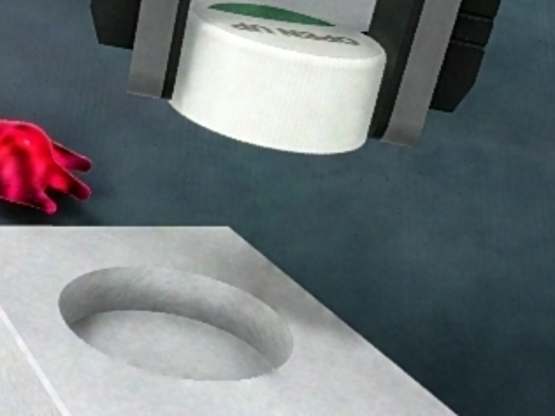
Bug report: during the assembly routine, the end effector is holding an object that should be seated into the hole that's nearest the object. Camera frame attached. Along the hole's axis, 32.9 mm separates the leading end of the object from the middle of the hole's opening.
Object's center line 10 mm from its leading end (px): (281, 51)
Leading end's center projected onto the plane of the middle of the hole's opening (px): (221, 304)
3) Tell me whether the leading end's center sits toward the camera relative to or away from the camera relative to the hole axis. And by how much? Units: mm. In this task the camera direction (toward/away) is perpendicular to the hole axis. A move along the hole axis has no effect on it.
Away, 8.5 mm
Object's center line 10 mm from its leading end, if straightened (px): (281, 50)
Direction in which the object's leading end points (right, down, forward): [-0.22, 0.91, 0.35]
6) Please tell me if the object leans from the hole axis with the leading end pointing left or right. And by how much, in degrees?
0 degrees
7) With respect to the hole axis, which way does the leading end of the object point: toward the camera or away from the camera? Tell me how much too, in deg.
Away, 4 degrees
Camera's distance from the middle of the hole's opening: 15.1 cm
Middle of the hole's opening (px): (178, 317)
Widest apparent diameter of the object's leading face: 205 px
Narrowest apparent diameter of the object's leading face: 61 px
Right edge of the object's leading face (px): (365, 136)
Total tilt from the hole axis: 4 degrees
